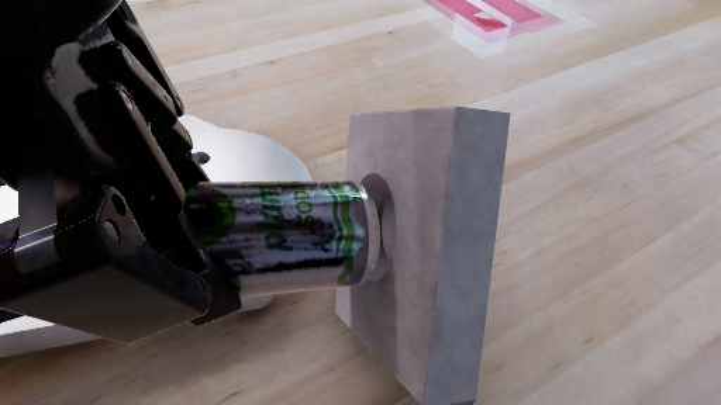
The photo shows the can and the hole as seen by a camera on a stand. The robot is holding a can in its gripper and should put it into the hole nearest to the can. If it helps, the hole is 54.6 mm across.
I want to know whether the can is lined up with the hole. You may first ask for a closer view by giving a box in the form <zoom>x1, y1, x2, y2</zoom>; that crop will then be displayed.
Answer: <zoom>180, 70, 470, 360</zoom>
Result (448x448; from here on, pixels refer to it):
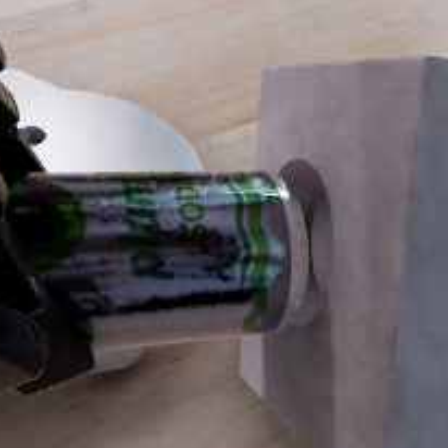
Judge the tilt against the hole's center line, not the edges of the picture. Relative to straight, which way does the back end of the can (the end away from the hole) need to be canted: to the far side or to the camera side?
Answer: Camera side
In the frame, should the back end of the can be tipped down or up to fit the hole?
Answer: up
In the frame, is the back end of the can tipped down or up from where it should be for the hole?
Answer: down
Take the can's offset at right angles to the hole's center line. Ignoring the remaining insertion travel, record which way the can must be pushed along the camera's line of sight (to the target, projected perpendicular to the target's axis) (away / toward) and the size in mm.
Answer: Toward, 2.6 mm
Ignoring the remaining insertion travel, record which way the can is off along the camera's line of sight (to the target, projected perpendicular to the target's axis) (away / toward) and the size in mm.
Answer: Away, 2.6 mm
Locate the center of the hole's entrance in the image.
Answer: [294, 241]
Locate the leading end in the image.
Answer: [282, 249]
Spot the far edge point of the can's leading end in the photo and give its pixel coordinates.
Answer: [258, 249]
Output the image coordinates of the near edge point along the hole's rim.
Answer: [333, 240]
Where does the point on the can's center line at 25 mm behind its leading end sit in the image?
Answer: [209, 254]
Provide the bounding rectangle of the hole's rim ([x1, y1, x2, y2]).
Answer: [262, 159, 333, 325]
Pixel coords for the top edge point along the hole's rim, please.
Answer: [294, 159]
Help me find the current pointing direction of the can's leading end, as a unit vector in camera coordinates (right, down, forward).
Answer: [0.93, -0.03, 0.37]
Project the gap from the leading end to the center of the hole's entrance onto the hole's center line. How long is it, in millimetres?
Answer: 3.3 mm
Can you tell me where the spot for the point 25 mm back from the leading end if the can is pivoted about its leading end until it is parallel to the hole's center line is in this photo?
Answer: [210, 250]
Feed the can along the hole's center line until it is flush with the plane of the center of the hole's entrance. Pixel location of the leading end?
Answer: [291, 249]
